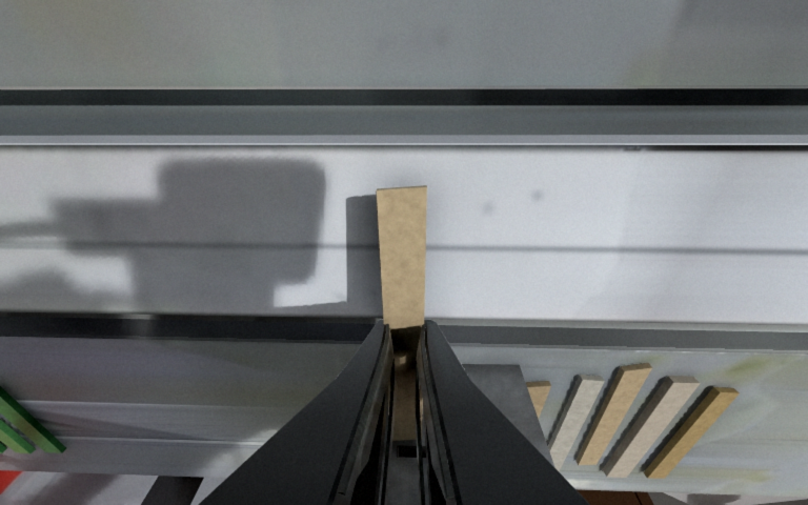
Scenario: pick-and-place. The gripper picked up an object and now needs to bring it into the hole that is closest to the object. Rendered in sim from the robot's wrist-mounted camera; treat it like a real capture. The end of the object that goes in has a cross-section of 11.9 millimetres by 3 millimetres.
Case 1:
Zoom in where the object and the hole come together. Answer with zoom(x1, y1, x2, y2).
zoom(300, 335, 470, 505)
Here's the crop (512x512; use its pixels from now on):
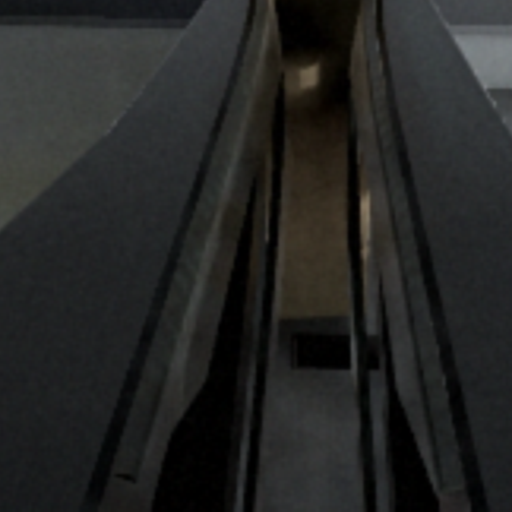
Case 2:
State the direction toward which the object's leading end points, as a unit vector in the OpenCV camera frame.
[0.02, 0.93, 0.36]
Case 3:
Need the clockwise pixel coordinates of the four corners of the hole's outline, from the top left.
(295, 334), (399, 336), (400, 369), (294, 367)
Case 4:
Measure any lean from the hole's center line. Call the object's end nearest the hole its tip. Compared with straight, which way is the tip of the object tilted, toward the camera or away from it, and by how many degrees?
Toward the camera, 10°
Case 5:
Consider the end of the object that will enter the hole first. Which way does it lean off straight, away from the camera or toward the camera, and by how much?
Toward the camera, 10°
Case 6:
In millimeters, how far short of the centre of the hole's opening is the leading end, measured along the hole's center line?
2.6 mm
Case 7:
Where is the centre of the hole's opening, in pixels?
(347, 351)
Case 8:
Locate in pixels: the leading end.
(318, 308)
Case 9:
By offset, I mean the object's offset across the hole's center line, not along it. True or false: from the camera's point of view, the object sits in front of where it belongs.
False
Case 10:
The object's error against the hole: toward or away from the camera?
Away
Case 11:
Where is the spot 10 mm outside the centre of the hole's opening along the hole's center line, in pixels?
(347, 306)
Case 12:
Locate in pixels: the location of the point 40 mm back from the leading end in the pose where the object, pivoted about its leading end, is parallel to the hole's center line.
(313, 91)
